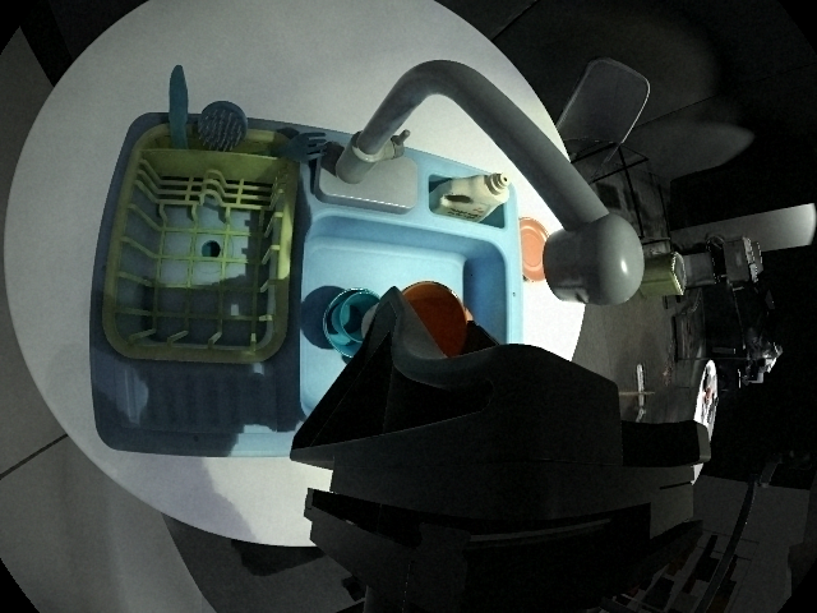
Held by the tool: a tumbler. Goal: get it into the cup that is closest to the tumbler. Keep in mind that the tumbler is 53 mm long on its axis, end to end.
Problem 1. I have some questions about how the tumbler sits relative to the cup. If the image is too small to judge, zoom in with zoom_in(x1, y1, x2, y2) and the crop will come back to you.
zoom_in(270, 240, 470, 440)
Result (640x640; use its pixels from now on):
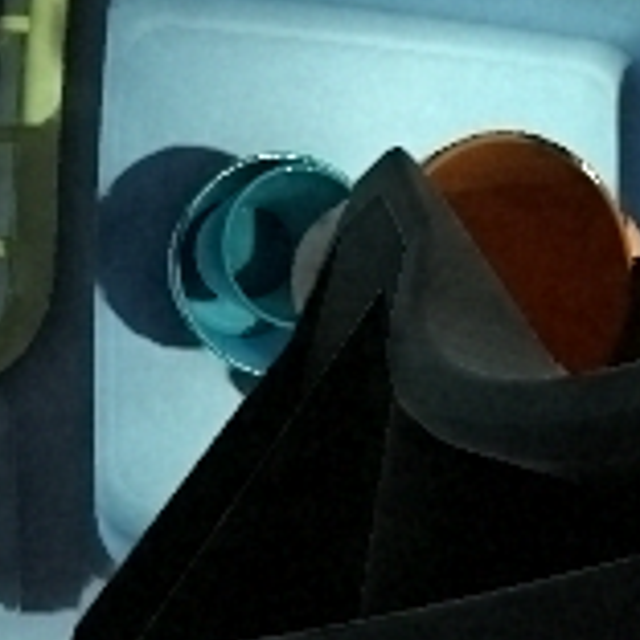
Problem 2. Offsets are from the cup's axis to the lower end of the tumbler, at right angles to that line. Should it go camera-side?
No.
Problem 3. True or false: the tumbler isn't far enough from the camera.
True
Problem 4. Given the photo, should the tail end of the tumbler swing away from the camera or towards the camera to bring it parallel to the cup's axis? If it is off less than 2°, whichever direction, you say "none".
none
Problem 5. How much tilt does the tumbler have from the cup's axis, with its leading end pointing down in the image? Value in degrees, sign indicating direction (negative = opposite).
1
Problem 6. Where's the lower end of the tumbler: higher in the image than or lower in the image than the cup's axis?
Lower
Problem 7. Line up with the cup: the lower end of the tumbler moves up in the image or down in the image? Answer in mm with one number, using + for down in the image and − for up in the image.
-8.3
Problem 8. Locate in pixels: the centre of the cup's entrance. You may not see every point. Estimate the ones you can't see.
[302, 246]
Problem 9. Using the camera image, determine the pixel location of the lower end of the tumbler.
[368, 281]
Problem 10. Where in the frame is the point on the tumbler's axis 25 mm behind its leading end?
[428, 279]
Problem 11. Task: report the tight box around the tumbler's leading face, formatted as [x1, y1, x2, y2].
[289, 199, 442, 364]
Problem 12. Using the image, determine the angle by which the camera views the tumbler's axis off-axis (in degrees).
23
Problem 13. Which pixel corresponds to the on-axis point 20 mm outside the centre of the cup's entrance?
[330, 243]
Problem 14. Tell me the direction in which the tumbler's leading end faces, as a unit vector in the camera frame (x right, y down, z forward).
[-0.45, 0.07, 0.89]
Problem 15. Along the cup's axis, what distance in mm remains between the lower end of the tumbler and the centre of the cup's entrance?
Unclear at this size: about 52 to 80 mm. A closer look would settle it.
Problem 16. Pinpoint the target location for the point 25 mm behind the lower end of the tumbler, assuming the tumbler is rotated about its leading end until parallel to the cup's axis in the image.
[427, 281]
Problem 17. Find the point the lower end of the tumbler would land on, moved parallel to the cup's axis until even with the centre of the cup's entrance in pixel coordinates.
[261, 282]
